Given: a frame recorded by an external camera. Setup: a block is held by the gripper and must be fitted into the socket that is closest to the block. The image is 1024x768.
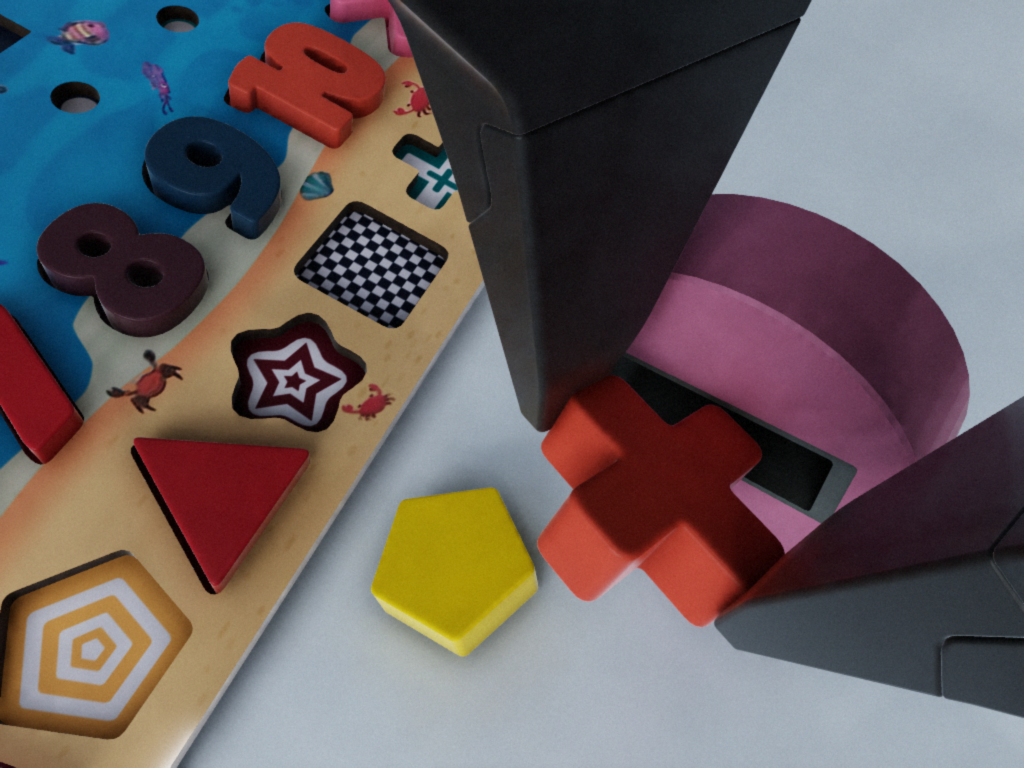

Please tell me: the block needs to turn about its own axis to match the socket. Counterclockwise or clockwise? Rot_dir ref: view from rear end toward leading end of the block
counterclockwise
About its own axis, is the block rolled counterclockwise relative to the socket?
no
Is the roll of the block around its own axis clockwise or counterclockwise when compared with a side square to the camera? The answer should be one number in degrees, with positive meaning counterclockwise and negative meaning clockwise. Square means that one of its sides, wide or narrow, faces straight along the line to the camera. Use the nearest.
9
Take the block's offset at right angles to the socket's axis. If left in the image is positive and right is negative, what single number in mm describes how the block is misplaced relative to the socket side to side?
-2.9 mm
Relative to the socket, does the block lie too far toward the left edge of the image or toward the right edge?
It lies too far toward the right edge.
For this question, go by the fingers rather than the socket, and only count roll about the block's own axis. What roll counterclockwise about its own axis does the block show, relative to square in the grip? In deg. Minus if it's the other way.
-1
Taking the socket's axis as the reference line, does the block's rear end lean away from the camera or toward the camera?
toward
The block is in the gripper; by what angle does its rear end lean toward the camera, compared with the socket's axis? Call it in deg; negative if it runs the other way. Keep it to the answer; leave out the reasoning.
21
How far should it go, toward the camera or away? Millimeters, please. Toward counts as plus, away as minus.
-3.4 mm
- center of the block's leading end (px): (719, 449)
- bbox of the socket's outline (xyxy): [610, 349, 834, 512]
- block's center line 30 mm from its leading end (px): (590, 541)
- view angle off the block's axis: 40°
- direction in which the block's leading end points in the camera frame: [0.71, -0.32, 0.63]
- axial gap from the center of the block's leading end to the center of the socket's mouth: 3.8 mm
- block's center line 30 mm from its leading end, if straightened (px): (607, 611)
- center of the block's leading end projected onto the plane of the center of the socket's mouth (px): (731, 430)
